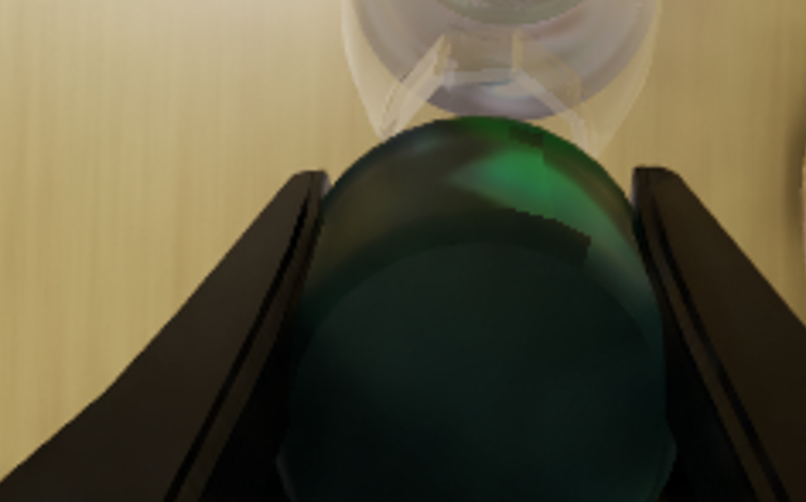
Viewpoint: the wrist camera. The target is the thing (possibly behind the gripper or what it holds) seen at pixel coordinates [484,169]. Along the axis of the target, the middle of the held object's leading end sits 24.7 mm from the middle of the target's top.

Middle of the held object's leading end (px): (474, 290)
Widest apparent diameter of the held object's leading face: 358 px
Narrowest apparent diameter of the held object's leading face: 342 px
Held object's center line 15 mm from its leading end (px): (477, 395)
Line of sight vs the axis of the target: 24.7°
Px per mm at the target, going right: 8.8
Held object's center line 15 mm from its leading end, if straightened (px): (464, 402)
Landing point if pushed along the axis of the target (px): (485, 169)
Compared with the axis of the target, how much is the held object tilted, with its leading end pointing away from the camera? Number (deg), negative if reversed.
2.4
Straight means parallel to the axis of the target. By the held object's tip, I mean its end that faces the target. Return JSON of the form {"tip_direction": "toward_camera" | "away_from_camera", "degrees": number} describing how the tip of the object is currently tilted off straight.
{"tip_direction": "away_from_camera", "degrees": 2.4}
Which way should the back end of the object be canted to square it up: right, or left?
It should be canted left.
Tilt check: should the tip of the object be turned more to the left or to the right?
right
